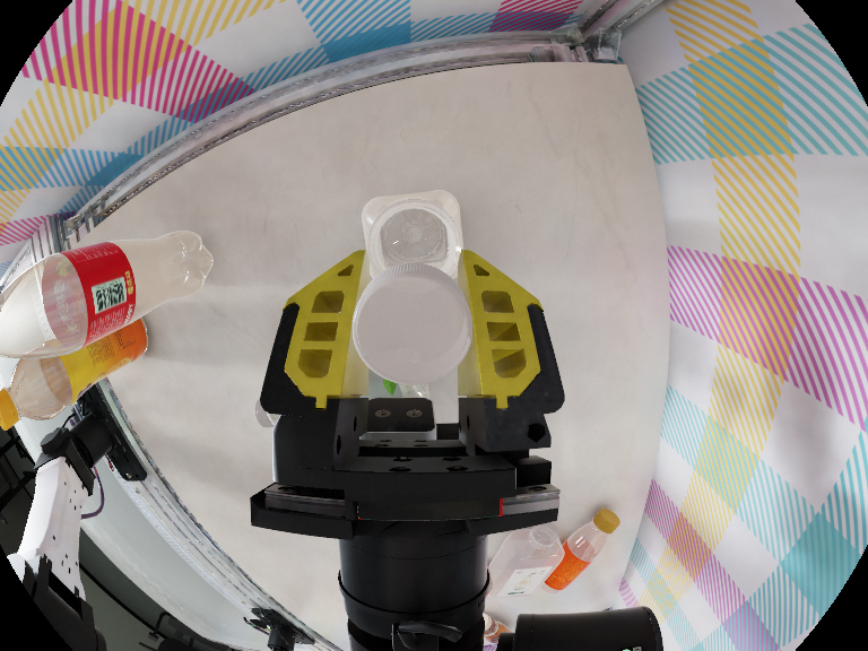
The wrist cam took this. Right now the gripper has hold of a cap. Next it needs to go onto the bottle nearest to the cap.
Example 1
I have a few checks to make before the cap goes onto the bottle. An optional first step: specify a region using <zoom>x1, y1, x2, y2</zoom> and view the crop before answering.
<zoom>250, 120, 610, 480</zoom>
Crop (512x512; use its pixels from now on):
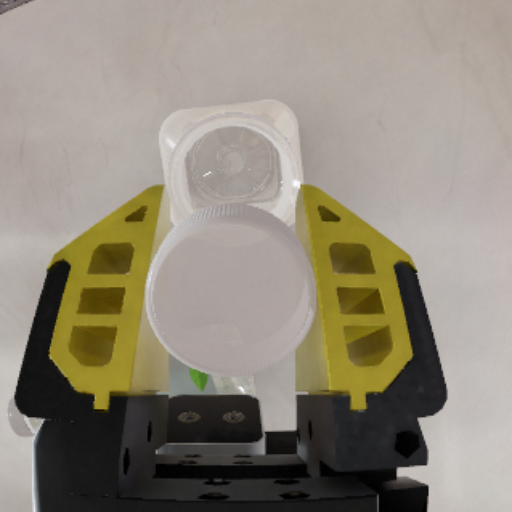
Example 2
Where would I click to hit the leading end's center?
(231, 280)
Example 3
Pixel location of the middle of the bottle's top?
(233, 182)
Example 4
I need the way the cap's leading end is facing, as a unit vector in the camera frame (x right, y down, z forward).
[-0.05, -0.35, 0.94]
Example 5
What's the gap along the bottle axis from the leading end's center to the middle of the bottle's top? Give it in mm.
Can't tell exactly from nearly end-on: probably 7 to 21 mm. A look from the side would help.
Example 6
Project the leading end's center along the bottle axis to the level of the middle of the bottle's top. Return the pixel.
(231, 268)
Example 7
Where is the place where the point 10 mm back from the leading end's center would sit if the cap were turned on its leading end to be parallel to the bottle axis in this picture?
(231, 292)
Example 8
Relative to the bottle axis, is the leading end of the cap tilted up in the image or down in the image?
Up
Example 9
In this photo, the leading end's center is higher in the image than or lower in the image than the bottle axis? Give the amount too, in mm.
24.0 mm lower
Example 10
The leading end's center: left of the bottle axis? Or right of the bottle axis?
Left
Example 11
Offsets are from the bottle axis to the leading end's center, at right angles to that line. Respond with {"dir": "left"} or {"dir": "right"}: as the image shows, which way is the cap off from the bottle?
{"dir": "left"}
